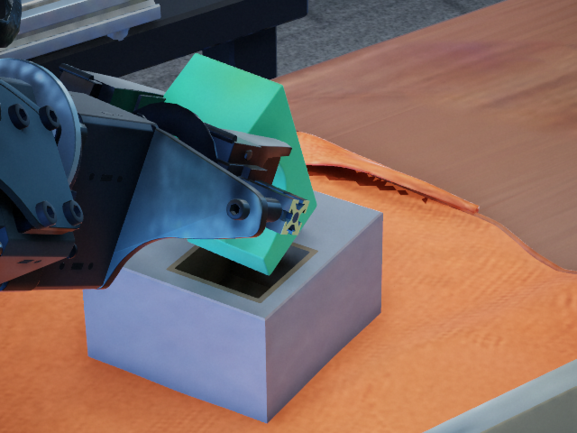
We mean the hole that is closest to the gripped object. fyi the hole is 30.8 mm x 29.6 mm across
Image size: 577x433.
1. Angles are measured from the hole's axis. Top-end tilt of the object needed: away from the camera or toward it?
The top end needs tilting 22° away from the camera.
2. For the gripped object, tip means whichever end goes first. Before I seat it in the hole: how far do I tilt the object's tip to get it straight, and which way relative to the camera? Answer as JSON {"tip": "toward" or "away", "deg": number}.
{"tip": "toward", "deg": 22}
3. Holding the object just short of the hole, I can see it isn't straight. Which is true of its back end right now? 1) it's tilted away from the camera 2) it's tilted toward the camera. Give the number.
2
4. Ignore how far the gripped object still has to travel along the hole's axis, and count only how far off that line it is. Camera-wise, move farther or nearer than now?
Nearer
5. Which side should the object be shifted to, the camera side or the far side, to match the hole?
The camera side, 4.8 mm.
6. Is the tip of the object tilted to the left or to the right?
The tip is tilted to the right.
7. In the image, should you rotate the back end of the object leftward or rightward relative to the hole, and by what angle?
Rightward, 10°
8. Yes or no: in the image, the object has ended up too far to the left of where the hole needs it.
No
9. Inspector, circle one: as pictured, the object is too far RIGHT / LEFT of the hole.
Right
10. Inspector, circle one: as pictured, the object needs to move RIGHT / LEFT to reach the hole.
Left
